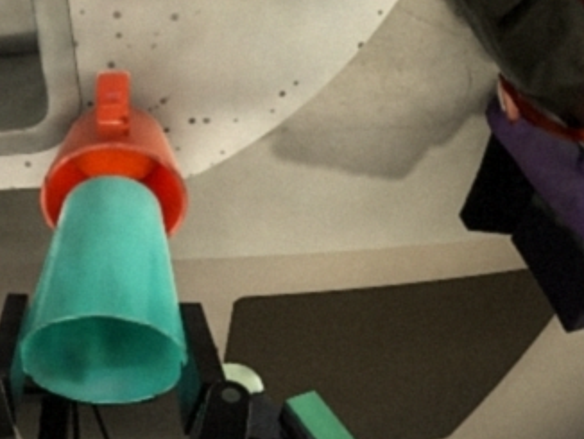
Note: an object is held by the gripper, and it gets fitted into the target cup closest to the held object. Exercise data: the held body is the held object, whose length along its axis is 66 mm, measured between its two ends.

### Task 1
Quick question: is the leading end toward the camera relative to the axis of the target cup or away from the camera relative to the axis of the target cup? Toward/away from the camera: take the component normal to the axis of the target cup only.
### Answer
Toward

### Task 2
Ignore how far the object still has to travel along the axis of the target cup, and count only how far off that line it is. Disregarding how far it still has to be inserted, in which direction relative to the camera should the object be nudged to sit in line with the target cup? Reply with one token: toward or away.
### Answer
away

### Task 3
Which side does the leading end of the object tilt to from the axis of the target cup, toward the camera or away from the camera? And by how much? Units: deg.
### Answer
0 degrees
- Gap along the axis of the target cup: 10.2 mm
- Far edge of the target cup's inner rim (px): (111, 253)
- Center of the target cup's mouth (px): (113, 205)
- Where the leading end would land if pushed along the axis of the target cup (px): (112, 195)
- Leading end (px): (111, 213)
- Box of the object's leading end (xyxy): [62, 173, 161, 248]
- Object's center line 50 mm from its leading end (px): (105, 322)
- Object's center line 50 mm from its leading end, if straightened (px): (106, 322)

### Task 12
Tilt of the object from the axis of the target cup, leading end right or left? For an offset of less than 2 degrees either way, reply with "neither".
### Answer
neither
